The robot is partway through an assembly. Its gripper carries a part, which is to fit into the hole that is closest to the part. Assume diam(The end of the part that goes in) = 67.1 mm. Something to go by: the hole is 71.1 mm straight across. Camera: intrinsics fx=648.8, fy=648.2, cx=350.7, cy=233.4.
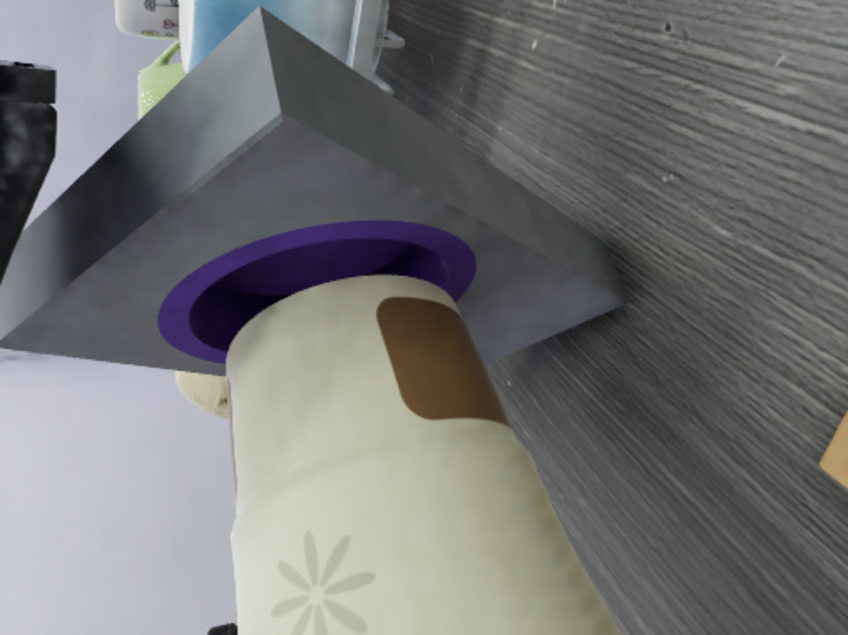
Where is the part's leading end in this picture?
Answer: [344, 337]
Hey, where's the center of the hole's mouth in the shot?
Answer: [322, 306]
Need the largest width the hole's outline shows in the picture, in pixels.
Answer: 265 px
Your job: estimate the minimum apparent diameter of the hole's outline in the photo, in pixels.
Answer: 107 px
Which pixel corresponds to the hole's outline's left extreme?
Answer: [193, 333]
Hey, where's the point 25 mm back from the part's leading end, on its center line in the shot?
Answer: [364, 422]
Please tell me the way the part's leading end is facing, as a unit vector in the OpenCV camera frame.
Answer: [-0.21, -0.77, 0.60]
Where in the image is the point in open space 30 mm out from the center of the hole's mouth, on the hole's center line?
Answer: [344, 414]
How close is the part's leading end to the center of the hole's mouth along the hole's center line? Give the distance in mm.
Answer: 7.6 mm
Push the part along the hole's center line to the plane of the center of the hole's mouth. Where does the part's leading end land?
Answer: [339, 312]
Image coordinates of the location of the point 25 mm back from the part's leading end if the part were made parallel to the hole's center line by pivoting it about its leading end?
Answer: [363, 427]
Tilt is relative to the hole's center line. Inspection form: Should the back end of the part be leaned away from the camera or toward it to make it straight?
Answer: The back end should be leaned 8° away from the camera.
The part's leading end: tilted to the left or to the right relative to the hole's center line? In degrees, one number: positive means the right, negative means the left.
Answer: -1
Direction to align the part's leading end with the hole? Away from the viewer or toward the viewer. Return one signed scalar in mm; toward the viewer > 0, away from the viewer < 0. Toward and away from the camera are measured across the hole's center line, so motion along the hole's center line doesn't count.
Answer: 6.8
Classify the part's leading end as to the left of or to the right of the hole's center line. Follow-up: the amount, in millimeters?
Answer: right, 4.2 mm
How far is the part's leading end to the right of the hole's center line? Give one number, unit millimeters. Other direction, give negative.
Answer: 4.2
